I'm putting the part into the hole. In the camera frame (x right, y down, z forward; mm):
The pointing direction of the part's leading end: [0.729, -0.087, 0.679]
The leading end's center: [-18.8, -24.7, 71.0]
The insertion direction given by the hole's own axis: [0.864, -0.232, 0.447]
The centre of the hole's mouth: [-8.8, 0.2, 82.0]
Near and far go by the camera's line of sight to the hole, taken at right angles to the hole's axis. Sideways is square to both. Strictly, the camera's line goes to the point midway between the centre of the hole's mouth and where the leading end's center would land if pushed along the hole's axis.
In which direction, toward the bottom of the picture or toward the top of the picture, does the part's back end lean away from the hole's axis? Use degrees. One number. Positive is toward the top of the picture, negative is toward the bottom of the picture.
+9
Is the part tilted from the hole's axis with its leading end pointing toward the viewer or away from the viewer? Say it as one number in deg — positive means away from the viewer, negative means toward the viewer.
+15
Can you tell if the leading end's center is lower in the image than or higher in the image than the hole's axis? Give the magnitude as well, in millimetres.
27.8 mm higher
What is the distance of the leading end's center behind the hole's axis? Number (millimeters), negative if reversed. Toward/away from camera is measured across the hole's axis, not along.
-2.8
